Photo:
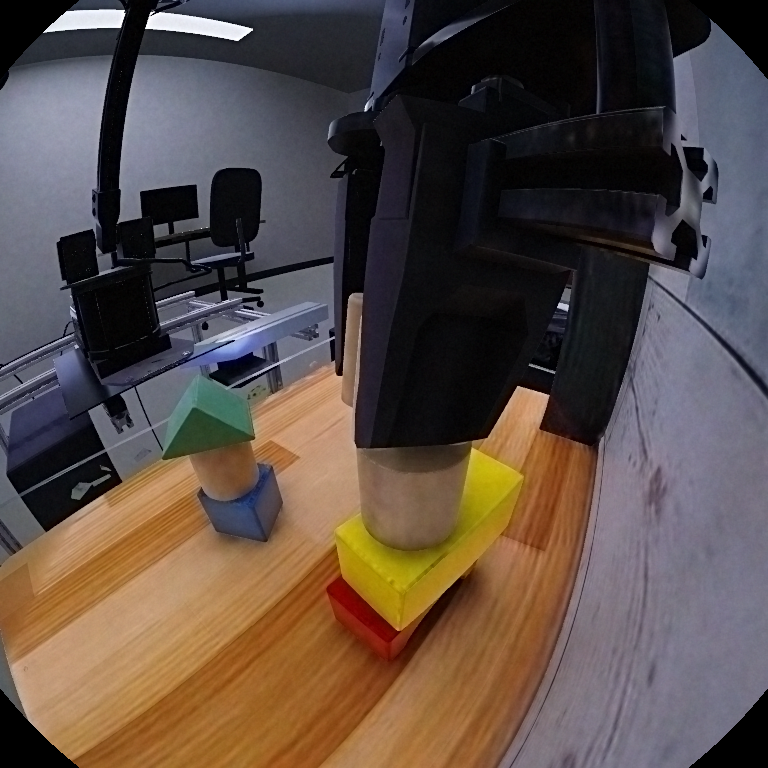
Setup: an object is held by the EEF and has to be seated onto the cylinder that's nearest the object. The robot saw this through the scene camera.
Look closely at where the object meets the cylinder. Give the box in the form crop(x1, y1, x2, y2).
crop(240, 300, 510, 570)
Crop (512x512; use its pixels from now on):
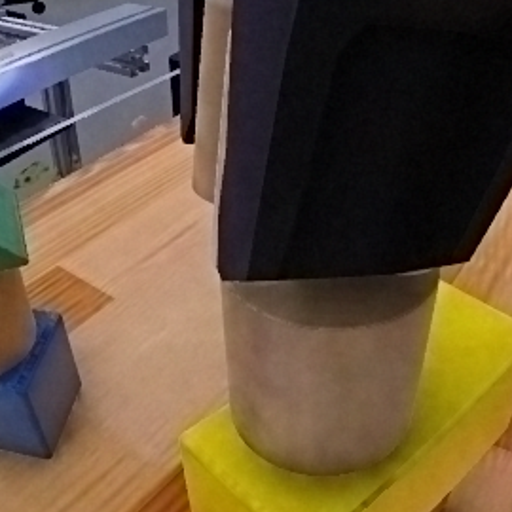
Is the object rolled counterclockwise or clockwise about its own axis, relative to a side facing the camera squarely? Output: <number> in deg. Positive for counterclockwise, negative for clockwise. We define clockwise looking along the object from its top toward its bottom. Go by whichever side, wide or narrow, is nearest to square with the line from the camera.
21
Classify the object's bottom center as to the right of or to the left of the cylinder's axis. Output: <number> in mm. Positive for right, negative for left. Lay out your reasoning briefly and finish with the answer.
Bottom at [308, 217], cylinder at [330, 252]
Gap along the axis ≈ 5.9 mm
Pushed straight on, it lands at [307, 257]
Its miss has a component of 23.0 px left
Scale that way ≈ 7.91 px/mm
Offset = 23.0 / 7.91 = 2.9 mm
=> -2.9
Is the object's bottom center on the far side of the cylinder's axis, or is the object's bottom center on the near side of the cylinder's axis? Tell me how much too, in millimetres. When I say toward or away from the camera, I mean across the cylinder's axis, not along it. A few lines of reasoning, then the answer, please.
Bottom at [308, 217], cylinder at [330, 252]
Gap along the axis ≈ 5.9 mm
Pushed straight on, it lands at [307, 257]
Its miss has a component of 5.1 px to the near side
Scale that way ≈ 4.72 px/mm
Offset = 5.1 / 4.72 = 1.1 mm
=> Near side, 1.1 mm
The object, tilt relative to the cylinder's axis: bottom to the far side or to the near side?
Near side
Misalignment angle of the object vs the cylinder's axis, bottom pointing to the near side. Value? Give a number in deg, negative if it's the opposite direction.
3
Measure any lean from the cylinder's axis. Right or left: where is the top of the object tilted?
right
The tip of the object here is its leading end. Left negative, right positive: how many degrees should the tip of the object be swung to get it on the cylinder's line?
7°
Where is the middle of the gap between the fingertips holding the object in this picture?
[291, 187]
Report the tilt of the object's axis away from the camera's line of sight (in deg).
60°
